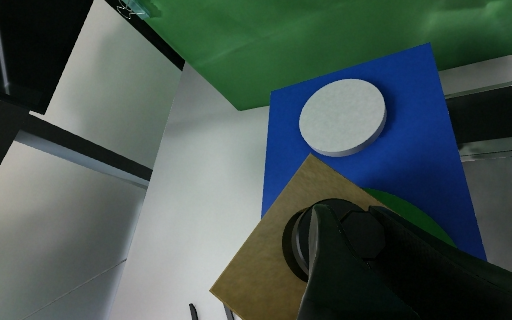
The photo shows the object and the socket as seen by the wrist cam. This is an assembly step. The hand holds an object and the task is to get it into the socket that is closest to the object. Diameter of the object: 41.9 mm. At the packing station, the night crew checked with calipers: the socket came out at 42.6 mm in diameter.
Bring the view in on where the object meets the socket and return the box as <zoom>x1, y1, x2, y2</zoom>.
<zoom>260, 170, 410, 320</zoom>
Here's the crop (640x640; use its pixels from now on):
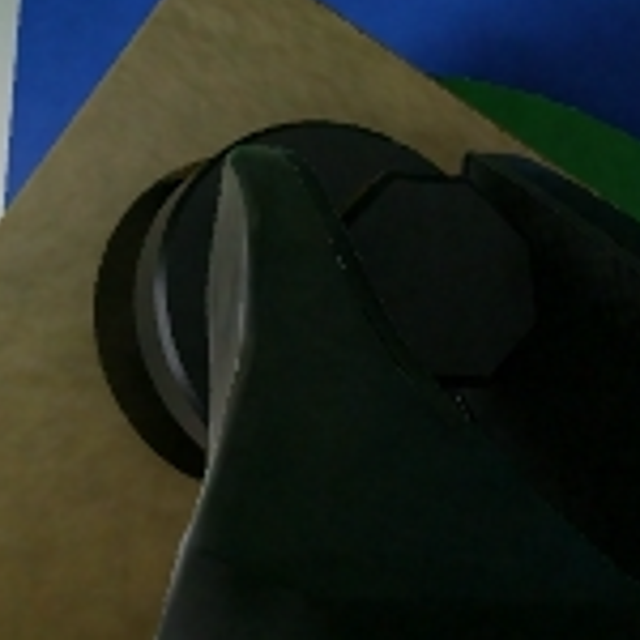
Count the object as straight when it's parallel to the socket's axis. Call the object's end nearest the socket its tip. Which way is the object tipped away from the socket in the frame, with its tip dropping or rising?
dropping
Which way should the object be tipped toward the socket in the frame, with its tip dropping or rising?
rising
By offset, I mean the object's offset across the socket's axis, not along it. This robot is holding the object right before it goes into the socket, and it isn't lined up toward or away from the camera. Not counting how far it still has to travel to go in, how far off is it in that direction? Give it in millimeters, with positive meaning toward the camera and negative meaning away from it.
-4.2 mm
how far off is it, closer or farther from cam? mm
farther, 4.2 mm
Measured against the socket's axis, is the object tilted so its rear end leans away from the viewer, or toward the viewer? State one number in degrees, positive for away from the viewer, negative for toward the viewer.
-1
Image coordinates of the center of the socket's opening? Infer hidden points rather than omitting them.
(255, 317)
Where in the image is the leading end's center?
(296, 309)
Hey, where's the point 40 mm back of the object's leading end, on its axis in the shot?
(426, 278)
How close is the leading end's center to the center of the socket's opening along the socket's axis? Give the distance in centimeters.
0.42 cm
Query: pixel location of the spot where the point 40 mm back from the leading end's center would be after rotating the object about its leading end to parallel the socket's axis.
(435, 291)
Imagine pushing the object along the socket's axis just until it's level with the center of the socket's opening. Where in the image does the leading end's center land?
(286, 311)
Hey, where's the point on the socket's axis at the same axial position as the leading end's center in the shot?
(265, 316)
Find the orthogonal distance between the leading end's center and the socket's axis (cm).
0.42 cm
